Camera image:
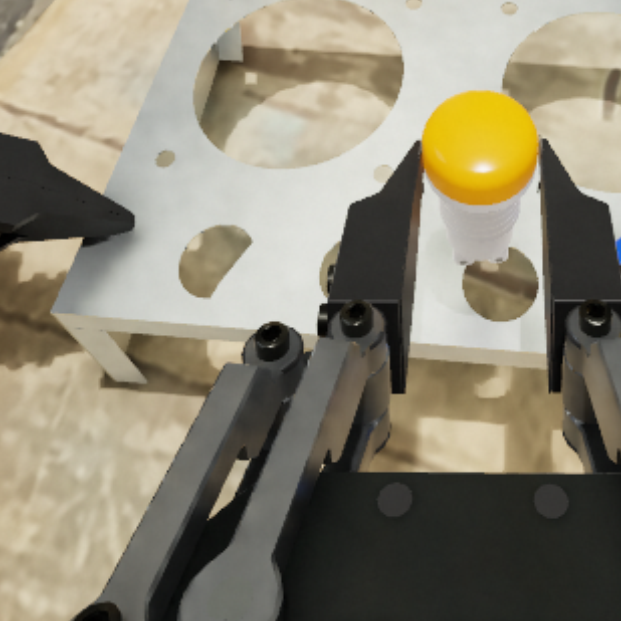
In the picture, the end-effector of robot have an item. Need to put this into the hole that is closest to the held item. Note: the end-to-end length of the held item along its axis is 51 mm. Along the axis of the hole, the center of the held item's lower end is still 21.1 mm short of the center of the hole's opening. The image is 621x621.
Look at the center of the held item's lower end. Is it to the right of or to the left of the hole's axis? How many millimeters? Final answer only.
5.8 mm left
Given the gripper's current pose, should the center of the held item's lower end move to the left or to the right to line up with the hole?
Right
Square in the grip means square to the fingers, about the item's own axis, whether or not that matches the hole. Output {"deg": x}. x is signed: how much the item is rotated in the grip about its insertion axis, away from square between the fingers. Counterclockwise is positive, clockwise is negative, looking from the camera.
{"deg": 5.0}
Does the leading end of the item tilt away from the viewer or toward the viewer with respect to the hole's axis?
Toward
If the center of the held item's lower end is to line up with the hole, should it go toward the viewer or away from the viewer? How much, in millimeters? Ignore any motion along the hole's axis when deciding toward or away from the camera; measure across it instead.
0.1 mm away
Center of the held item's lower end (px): [479, 246]
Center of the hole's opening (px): [500, 282]
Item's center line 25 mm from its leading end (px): [479, 191]
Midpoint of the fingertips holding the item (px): [479, 141]
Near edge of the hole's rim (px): [500, 322]
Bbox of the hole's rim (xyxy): [462, 244, 538, 322]
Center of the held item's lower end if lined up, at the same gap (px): [501, 246]
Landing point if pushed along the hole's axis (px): [479, 282]
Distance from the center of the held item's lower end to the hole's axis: 5.8 mm
